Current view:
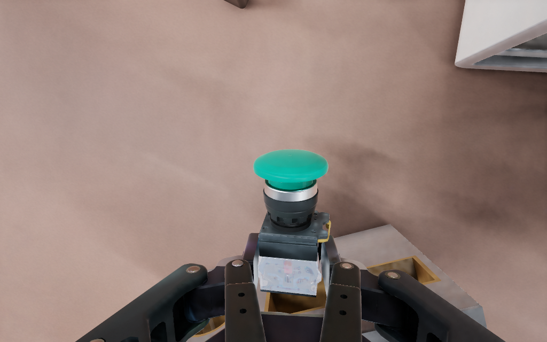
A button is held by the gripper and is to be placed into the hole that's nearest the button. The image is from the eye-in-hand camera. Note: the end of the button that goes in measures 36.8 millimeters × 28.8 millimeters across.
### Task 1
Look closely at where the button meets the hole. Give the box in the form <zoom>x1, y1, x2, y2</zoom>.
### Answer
<zoom>150, 72, 420, 342</zoom>
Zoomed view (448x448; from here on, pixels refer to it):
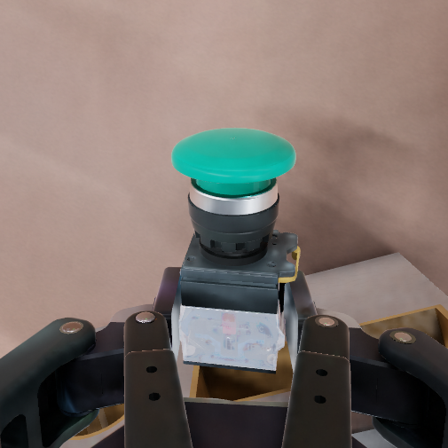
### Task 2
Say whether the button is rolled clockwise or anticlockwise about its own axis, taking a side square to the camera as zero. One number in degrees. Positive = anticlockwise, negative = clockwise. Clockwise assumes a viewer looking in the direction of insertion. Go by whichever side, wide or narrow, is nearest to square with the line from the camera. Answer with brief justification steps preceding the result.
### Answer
Across its leading end, its midline runs from (191, 338) to (276, 346)
Square to the camera, that would run from (190, 341) to (276, 343)
So it's rolled about 6° clockwise
Final answer: -6
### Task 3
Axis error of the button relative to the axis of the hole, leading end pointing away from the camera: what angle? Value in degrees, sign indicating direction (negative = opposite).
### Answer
17
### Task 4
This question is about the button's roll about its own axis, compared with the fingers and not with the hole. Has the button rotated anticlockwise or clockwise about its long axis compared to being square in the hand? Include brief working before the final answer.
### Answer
Across its leading end, its midline runs from (191, 338) to (276, 346)
Square in the fingers, that would run from (190, 341) to (276, 343)
So it's rolled about 7° clockwise
Final answer: Clockwise
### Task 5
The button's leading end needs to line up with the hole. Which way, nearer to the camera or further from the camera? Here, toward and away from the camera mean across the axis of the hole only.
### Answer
Further
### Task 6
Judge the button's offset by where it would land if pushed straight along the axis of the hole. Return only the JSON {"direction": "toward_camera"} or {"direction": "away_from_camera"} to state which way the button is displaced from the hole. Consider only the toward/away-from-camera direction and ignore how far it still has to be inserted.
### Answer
{"direction": "toward_camera"}
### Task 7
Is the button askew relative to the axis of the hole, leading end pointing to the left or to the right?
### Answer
Left
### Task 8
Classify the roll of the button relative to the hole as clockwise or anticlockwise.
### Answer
Clockwise
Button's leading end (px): (233, 342)
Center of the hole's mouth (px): (245, 373)
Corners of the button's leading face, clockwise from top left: (198, 313), (278, 320), (275, 377), (183, 366)
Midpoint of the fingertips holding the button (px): (230, 290)
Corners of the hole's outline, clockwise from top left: (199, 364), (289, 342), (299, 385), (194, 409)
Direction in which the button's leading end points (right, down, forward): [0.02, 0.93, 0.38]
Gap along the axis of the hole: 14.8 mm
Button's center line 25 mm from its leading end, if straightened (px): (215, 279)
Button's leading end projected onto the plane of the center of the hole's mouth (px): (244, 378)
